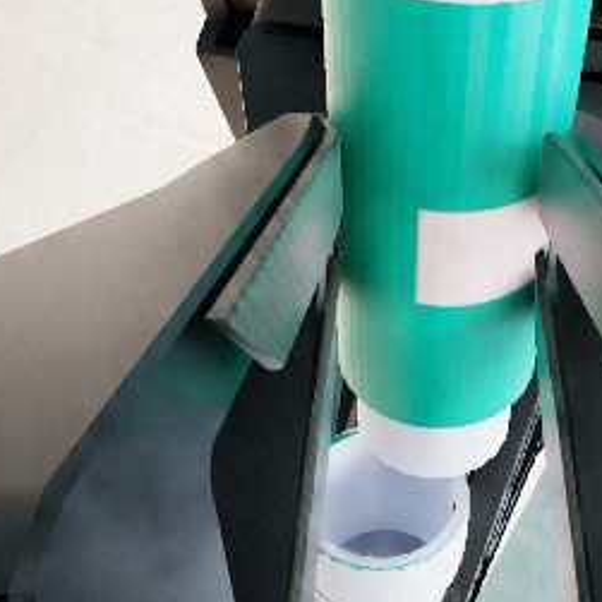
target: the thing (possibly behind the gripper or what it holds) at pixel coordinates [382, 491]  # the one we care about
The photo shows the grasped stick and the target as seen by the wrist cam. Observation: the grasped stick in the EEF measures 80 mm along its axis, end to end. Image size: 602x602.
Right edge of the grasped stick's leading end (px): [508, 417]
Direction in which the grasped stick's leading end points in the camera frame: [-0.06, 0.70, 0.72]
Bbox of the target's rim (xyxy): [305, 430, 457, 558]
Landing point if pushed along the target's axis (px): [430, 480]
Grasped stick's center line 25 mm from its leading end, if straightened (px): [440, 280]
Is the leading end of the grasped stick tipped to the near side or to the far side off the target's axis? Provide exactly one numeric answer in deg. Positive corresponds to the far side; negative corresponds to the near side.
-0.9
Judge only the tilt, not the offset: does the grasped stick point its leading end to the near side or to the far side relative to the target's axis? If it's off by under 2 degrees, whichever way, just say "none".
none
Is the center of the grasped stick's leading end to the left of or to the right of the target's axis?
Right
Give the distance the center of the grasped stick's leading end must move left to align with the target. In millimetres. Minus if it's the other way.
6.8
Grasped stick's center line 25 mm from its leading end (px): [441, 278]
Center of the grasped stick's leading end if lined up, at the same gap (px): [381, 427]
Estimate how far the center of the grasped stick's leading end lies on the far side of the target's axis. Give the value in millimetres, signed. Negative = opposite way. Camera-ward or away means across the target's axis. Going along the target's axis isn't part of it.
2.0
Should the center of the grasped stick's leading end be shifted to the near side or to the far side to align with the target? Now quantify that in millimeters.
2.0 mm to the near side
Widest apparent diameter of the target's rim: 152 px
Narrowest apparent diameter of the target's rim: 127 px
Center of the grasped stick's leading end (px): [433, 415]
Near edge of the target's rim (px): [379, 559]
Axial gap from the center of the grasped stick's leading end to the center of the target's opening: 14.8 mm
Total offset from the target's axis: 7.1 mm
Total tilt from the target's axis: 0.9 degrees
